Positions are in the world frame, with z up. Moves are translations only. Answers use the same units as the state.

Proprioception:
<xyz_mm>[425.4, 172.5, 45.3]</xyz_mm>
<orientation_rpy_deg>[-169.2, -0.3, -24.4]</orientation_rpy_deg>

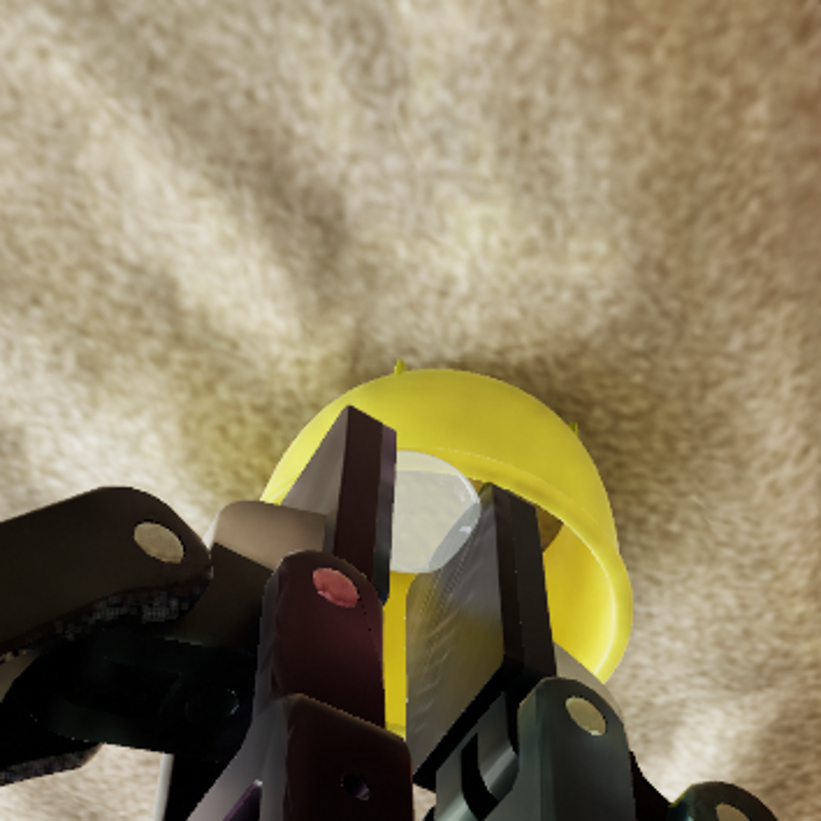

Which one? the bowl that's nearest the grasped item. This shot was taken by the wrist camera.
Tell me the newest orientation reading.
[-169.2, -0.3, -24.4]

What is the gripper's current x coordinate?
425.4 mm
